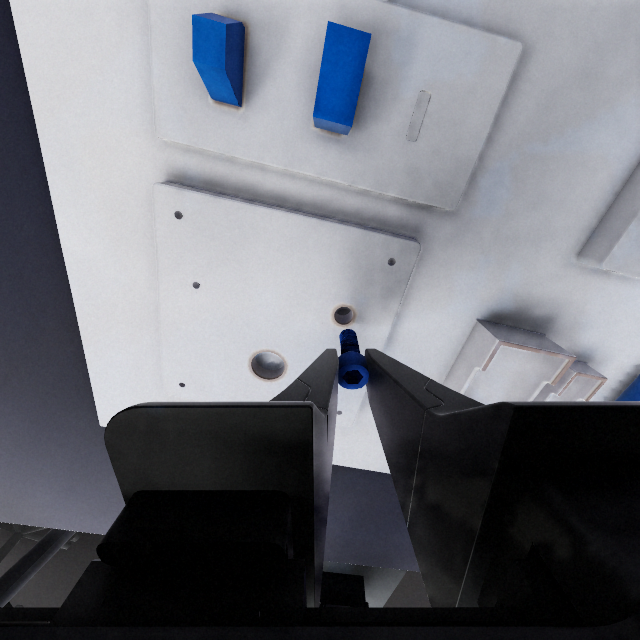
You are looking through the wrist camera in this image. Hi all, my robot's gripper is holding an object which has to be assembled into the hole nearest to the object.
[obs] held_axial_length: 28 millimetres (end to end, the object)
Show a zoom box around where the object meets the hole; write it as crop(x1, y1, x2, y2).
crop(310, 260, 420, 370)
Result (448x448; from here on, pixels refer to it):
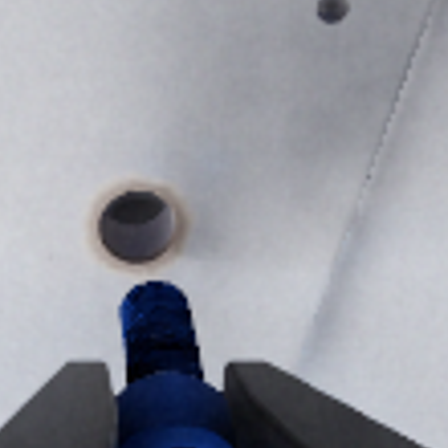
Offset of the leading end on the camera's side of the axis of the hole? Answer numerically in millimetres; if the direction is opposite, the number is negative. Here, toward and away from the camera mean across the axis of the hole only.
-6
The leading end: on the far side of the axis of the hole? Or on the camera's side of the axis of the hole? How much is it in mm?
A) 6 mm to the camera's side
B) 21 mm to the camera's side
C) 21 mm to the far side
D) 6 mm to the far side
D
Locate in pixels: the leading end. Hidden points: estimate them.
(154, 308)
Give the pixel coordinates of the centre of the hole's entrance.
(136, 227)
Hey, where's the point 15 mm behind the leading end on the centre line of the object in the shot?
(164, 389)
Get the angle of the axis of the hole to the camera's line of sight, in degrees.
26
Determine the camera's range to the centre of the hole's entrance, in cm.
13.0 cm
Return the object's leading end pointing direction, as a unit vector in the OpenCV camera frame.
[0.02, -0.50, 0.87]
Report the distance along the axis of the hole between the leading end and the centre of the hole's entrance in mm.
8 mm
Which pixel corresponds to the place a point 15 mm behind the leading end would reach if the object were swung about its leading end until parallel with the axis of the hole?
(163, 383)
